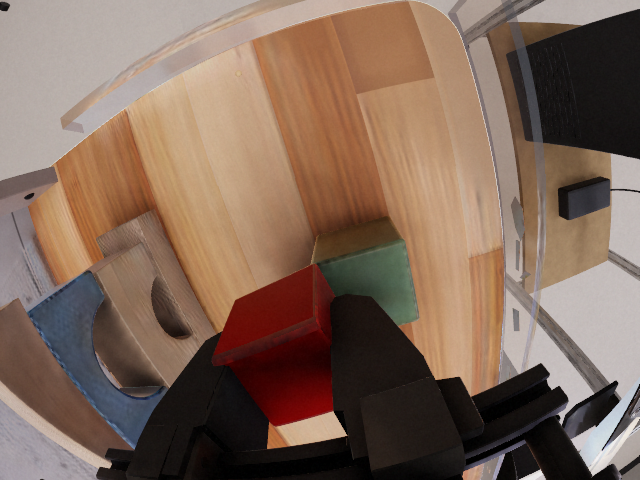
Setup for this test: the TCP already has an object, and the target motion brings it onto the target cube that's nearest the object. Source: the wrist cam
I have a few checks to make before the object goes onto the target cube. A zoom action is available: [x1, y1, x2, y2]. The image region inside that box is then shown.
[80, 90, 470, 480]
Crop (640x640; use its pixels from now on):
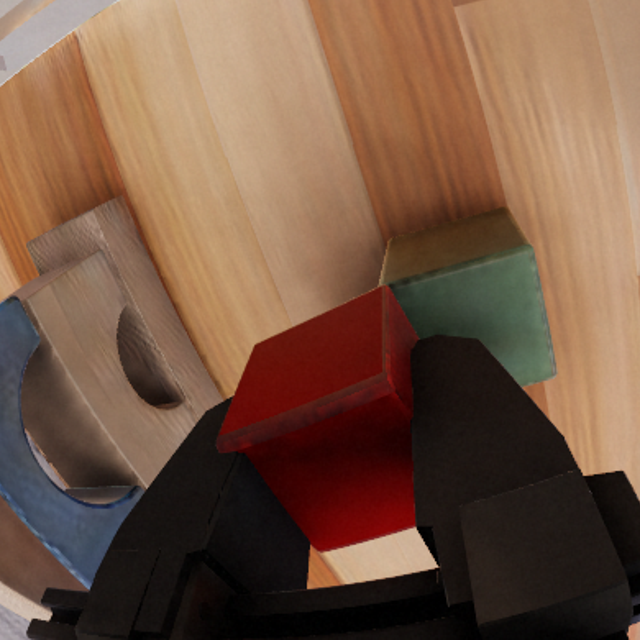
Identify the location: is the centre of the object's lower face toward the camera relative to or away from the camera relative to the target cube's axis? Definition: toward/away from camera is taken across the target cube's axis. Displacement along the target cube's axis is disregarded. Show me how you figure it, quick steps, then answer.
Leading end at (357, 373), target cube at (473, 337)
Gap along the axis ≈ 2.6 mm
Pushed straight on, it lands at (358, 365)
Its miss has a component of 31.1 px away from the camera
Scale that way ≈ 4.36 px/mm
Offset = 31.1 / 4.36 = 7.1 mm
Answer: away
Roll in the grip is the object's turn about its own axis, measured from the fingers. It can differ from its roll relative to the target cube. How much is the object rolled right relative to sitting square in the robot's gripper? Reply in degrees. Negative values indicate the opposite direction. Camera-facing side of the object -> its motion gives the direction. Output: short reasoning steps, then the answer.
Across its leading end, its midline runs from (296, 397) to (423, 344)
Square in the fingers, that would run from (291, 390) to (427, 352)
So it's rolled about 8° left
Answer: -8
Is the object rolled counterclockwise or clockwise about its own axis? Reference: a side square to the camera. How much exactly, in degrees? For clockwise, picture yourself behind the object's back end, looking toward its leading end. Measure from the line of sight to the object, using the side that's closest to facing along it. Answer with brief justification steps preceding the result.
Across its leading end, its midline runs from (296, 397) to (423, 344)
Square to the camera, that would run from (284, 365) to (429, 378)
So it's rolled about 33° counterclockwise
Answer: counterclockwise, 33°
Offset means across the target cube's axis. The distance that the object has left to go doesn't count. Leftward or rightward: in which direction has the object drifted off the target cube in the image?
Leftward
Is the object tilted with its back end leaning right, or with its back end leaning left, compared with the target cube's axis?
right
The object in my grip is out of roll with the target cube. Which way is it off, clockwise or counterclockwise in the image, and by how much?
Counterclockwise, by 10°.
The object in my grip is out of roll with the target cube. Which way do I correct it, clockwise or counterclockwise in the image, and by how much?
Clockwise, by 10°.
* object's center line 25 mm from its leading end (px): (349, 466)
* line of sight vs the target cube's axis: 31°
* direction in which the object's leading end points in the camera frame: [-0.01, -0.35, 0.94]
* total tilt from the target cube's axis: 4°
